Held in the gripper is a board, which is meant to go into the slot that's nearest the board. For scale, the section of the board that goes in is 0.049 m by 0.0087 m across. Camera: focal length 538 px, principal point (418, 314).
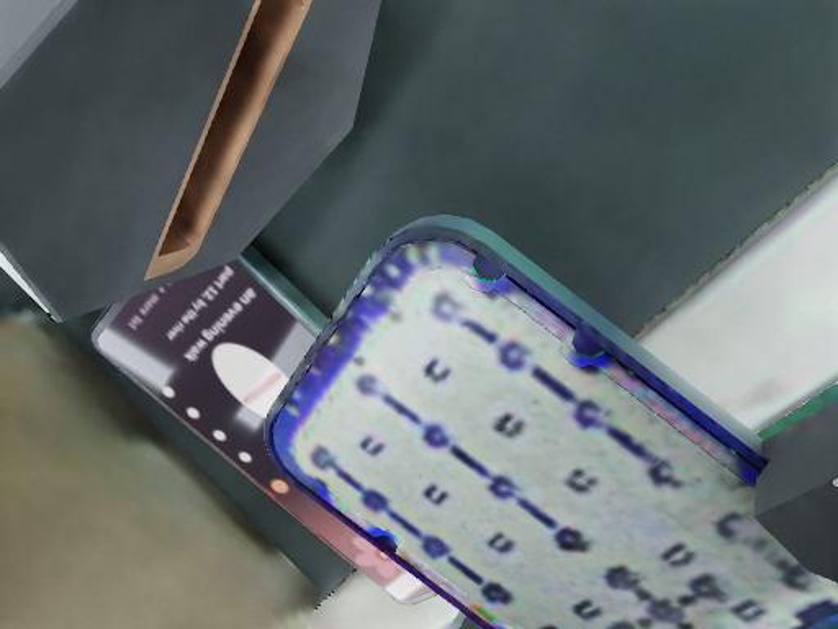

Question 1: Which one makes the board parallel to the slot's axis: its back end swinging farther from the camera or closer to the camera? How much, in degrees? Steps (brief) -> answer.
Leading end at (325, 329)
50 mm back along its center line: (616, 548)
If it were straight, that would be at (607, 593)
The difference has a component of 18.4 px farther from the camera
At about 3.74 px/mm, that's 18.4 / 3.74 = 4.9 mm
Its back end leans asin(4.9 / 50) = 6° that way, so its leading end points closer to the camera
So: 6 degrees closer
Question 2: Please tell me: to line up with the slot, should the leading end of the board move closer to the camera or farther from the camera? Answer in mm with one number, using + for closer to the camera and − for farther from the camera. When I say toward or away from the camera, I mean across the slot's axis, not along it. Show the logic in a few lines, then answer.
Leading end at (325, 329), slot at (226, 138)
Gap along the axis ≈ 34.5 mm
Pushed straight in, it lands at (149, 165)
Its miss has a component of 35.5 px closer to the camera
Scale that way ≈ 4.0 px/mm
Offset = 35.5 / 4.0 = 8.9 mm
So: -8.9
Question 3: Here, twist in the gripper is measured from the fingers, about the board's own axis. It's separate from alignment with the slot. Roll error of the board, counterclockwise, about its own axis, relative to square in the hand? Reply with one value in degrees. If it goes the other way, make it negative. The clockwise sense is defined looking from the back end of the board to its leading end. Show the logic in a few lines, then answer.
Across its leading end, its midline runs from (268, 416) to (399, 217)
Square in the fingers, that would run from (278, 405) to (391, 224)
So it's rolled about 8° clockwise
So: -8
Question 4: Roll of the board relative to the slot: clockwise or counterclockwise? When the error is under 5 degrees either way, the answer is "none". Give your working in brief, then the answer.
Across its leading end, its midline runs from (268, 416) to (399, 217)
Matched to the slot, that would run from (270, 413) to (398, 218)
So it's rolled about 2° clockwise
So: none
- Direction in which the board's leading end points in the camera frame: [-0.80, -0.60, -0.02]
